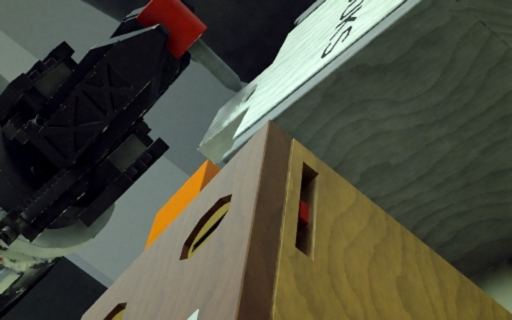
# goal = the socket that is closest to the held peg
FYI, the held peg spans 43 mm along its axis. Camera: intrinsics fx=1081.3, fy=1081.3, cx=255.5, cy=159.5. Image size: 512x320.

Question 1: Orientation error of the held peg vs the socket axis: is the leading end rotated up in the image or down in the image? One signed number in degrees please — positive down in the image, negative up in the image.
5.3

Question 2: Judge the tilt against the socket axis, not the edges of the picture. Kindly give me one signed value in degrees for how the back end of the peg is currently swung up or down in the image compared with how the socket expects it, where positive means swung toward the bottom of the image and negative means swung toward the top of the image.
-5.3°

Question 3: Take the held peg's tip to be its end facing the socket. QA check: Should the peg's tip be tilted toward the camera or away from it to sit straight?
The tip should be tilted 7.4° away from the camera.

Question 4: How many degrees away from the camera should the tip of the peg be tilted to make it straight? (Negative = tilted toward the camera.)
7.4°

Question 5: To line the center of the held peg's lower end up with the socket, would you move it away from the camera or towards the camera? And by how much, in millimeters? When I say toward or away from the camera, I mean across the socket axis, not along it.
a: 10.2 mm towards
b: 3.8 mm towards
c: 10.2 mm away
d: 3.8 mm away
a
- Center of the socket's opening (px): (248, 94)
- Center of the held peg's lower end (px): (240, 89)
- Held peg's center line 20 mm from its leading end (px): (198, 49)
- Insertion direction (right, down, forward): [0.76, 0.60, 0.23]
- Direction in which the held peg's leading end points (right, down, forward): [0.72, 0.69, 0.11]
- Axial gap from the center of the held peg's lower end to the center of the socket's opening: 1.6 mm
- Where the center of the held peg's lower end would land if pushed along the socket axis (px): (243, 92)
